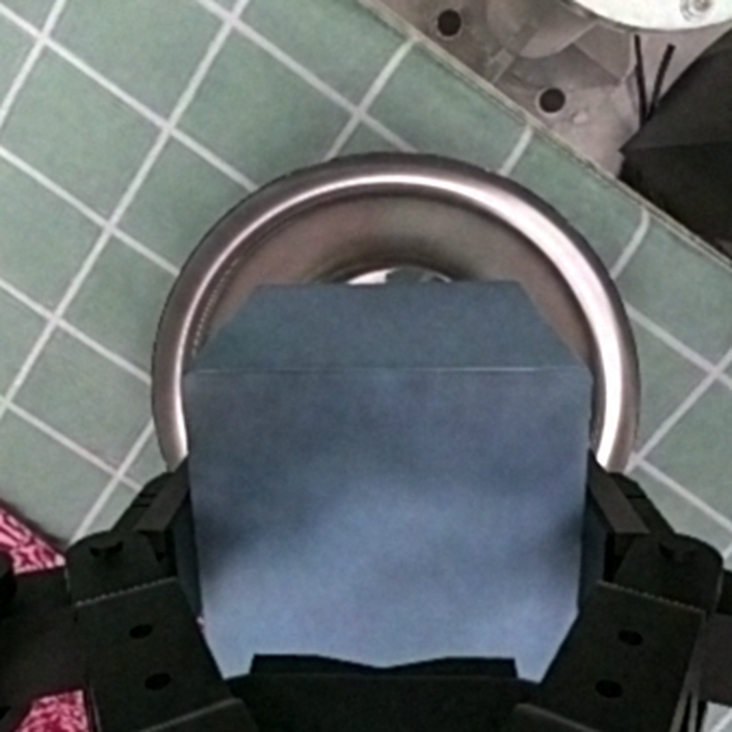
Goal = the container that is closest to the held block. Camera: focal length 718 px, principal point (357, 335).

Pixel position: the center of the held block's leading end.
(388, 411)
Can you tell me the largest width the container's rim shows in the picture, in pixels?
474 px
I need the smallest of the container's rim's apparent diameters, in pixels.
452 px
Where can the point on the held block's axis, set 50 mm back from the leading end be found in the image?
(388, 507)
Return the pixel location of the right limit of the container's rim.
(635, 415)
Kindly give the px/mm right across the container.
3.6
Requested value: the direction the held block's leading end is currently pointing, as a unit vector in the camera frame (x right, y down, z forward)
[0.04, -0.28, 0.96]
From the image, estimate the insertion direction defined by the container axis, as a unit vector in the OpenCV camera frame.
[0.06, -0.23, 0.97]
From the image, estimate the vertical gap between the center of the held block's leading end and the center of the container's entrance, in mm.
5.9 mm
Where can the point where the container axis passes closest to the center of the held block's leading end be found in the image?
(391, 411)
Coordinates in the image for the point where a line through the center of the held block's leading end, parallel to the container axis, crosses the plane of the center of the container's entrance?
(389, 404)
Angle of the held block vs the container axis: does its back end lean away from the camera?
yes
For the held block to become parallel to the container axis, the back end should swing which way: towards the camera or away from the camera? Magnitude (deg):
towards, 3°
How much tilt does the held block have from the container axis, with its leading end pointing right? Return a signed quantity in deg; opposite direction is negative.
-1
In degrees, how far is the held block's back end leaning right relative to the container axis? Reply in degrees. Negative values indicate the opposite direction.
1
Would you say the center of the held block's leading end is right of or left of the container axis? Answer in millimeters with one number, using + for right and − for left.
-0.6
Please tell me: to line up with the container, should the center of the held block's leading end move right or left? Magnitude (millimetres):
right, 0.6 mm
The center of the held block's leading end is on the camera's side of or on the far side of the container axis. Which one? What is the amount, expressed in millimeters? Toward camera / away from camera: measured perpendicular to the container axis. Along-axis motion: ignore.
camera's side, 0.1 mm
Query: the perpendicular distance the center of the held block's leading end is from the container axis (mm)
0.6 mm
